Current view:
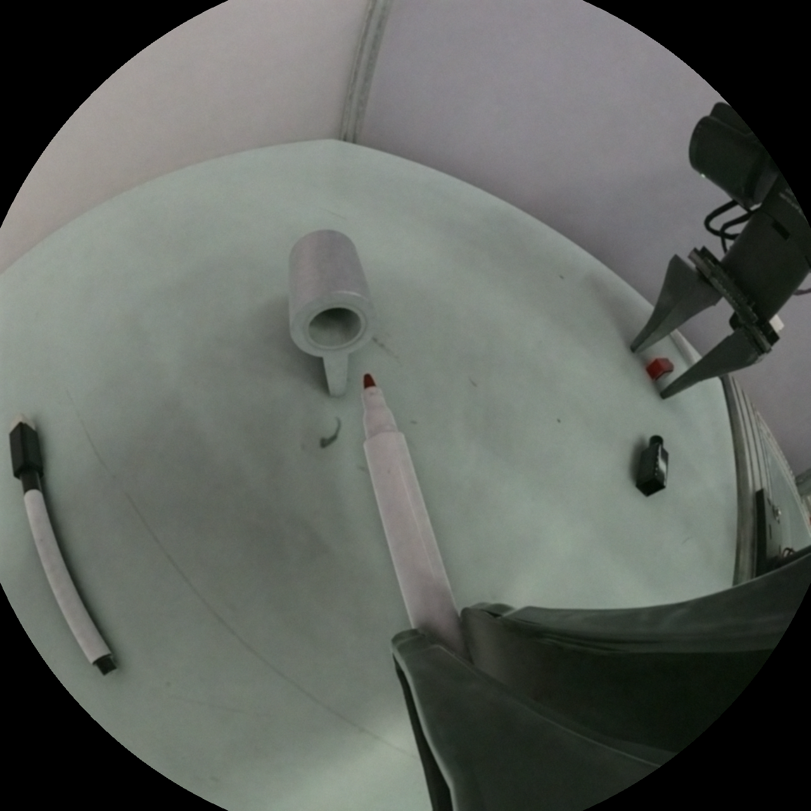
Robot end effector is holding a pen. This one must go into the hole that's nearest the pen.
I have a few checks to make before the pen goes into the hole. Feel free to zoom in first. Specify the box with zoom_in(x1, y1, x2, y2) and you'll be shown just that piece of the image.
zoom_in(130, 240, 400, 510)
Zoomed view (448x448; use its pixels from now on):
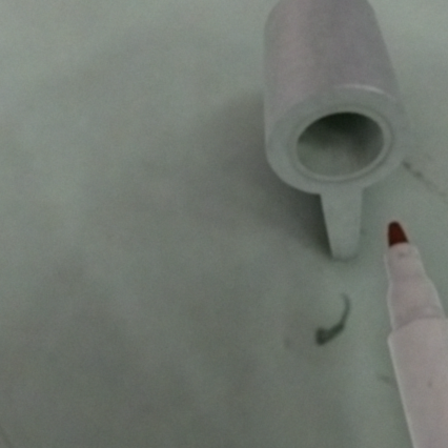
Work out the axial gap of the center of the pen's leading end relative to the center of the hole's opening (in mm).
15.1
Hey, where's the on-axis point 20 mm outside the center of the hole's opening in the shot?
(360, 245)
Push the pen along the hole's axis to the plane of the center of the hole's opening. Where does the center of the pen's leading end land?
(375, 153)
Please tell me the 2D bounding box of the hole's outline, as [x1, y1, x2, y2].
[296, 111, 384, 176]
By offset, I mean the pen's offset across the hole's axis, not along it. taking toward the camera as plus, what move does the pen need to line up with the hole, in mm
+3.6 mm
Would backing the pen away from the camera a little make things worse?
Yes
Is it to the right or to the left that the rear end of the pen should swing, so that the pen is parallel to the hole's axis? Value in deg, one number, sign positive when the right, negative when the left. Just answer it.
1
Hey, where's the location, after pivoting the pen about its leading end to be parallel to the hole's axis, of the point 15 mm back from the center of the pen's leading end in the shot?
(416, 311)
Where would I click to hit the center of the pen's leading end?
(393, 223)
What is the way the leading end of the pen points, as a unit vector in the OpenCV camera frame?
[-0.27, -0.84, 0.47]
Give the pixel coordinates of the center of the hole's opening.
(340, 146)
